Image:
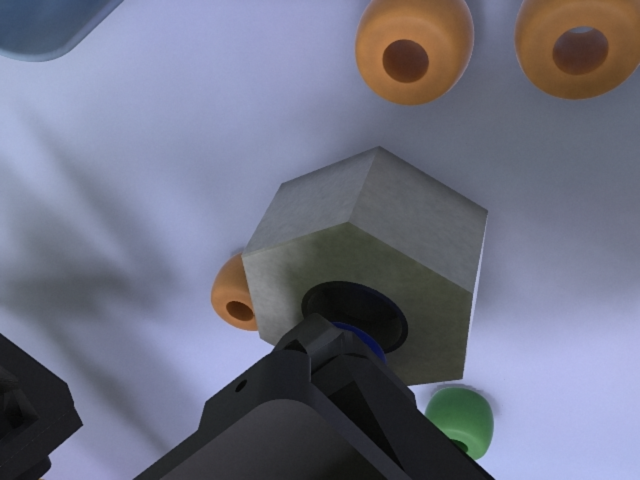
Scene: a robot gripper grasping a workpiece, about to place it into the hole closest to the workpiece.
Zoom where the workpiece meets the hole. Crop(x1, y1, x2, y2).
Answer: crop(260, 260, 430, 430)
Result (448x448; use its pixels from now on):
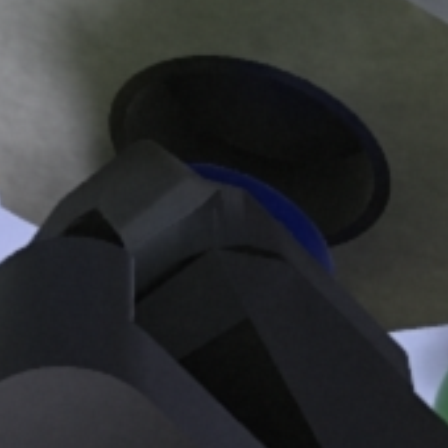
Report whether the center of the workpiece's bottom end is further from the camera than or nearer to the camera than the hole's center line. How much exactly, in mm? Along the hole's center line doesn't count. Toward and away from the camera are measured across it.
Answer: Further, 10 mm
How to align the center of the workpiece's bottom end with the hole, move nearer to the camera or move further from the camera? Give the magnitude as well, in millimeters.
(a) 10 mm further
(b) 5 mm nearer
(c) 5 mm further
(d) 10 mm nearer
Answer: d
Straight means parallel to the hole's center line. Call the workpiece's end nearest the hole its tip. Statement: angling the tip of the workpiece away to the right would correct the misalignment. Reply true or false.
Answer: false
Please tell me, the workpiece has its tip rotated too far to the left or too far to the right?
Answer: Too far to the right.
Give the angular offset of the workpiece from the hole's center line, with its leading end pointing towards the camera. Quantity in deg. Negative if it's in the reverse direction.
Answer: 4
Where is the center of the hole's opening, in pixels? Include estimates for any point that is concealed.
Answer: [246, 158]
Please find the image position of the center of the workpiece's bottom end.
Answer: [242, 226]
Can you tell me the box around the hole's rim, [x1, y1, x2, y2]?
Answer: [124, 67, 373, 240]
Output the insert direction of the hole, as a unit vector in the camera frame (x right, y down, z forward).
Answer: [0.30, -0.66, 0.69]
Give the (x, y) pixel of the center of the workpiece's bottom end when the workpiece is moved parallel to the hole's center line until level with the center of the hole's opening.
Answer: [246, 214]
